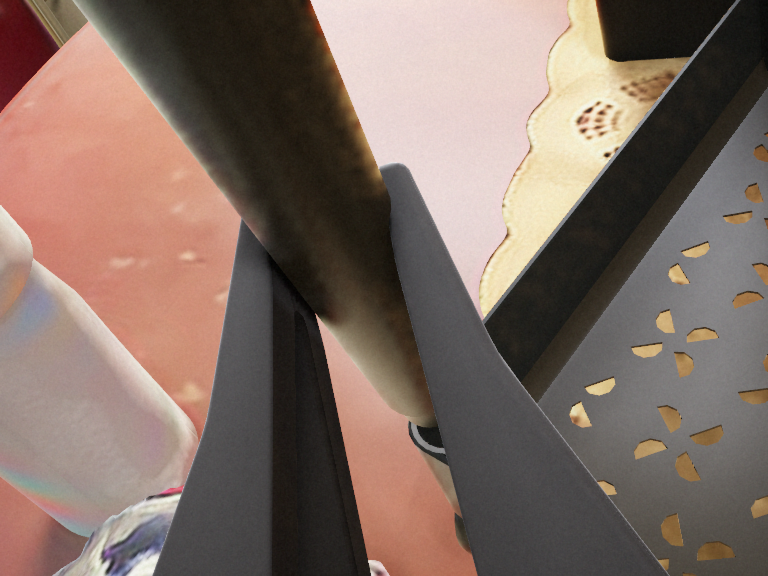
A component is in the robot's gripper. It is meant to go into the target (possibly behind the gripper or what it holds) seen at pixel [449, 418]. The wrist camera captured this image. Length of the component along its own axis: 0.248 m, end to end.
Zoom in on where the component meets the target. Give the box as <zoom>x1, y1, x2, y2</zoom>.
<zoom>290, 210, 590, 510</zoom>
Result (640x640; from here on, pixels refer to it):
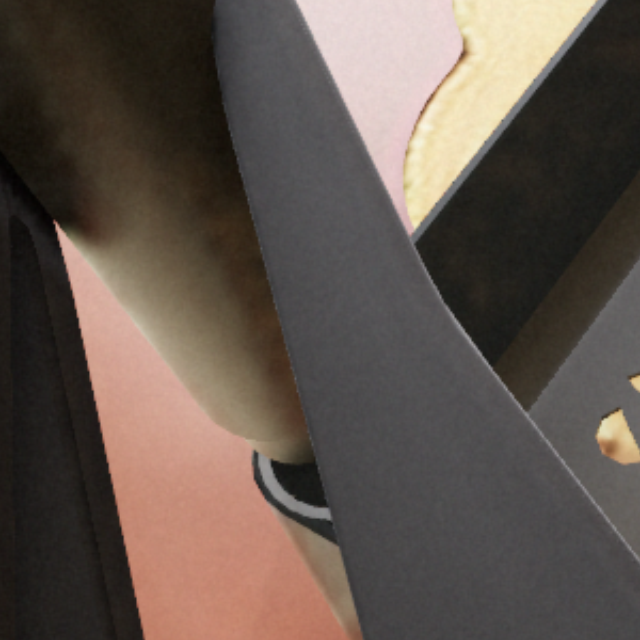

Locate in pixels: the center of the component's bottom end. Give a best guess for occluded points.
[298, 399]

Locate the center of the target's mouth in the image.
[339, 444]

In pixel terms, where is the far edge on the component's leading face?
[272, 340]

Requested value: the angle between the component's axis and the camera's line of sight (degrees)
16°

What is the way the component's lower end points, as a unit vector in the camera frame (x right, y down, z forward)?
[0.19, 0.36, 0.92]

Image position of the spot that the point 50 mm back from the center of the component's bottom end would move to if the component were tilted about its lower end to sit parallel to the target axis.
[152, 76]

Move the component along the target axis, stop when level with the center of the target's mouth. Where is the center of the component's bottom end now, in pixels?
[309, 423]

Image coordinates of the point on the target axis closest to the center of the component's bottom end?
[329, 420]

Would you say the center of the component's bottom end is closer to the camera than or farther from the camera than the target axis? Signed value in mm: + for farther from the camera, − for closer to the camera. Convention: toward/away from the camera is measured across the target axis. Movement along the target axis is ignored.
3.9

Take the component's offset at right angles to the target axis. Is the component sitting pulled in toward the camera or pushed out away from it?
Pushed out away from the camera, 3.9 mm.

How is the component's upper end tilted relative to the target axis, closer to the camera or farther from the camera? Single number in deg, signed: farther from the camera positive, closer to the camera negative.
-19

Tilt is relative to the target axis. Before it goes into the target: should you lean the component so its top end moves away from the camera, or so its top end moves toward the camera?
away

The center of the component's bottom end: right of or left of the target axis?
Left

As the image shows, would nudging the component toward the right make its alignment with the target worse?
No
